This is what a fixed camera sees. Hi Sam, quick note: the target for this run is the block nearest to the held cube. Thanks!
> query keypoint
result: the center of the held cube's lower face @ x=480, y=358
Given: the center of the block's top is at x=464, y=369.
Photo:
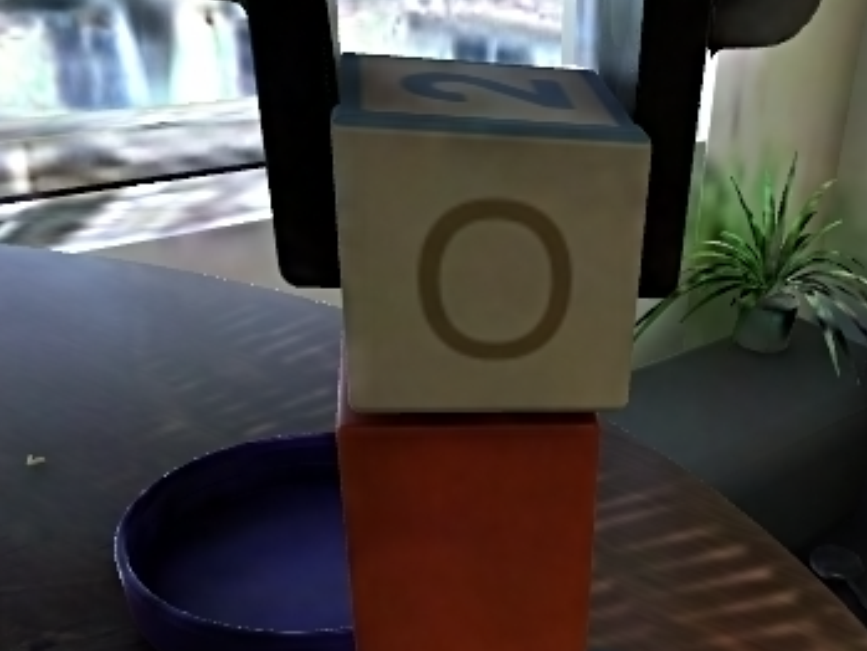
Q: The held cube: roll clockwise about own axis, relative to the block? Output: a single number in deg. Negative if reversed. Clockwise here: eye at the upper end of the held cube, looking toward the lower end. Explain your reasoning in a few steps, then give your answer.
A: Across its lower end, its midline runs from x=349, y=357 to x=604, y=358
Matched to the block, that would run from x=349, y=356 to x=605, y=359
So it's rolled about 1° counterclockwise
Answer: -1
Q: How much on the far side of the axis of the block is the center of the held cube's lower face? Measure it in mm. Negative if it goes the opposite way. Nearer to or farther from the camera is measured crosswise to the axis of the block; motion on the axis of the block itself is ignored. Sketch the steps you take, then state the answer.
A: Lower end at x=480, y=358, block at x=464, y=369
Gap along the axis ≈ 2.0 mm
Pushed straight on, it lands at x=480, y=373
Its miss has a component of 3.3 px closer to the camera
Scale that way ≈ 3.51 px/mm
Offset = 3.3 / 3.51 = 0.9 mm
Answer: -0.9
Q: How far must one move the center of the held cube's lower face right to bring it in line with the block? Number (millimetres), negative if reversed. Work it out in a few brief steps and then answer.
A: Lower end at x=480, y=358, block at x=464, y=369
Gap along the axis ≈ 2.0 mm
Pushed straight on, it lands at x=480, y=373
Its miss has a component of 16.6 px right
Scale that way ≈ 8.33 px/mm
Offset = 16.6 / 8.33 = 2.0 mm
Answer: -2.0
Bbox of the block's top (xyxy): [334, 320, 603, 428]
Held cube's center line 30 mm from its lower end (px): x=483, y=94
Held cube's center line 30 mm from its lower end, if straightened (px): x=480, y=93
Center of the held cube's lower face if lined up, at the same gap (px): x=464, y=354
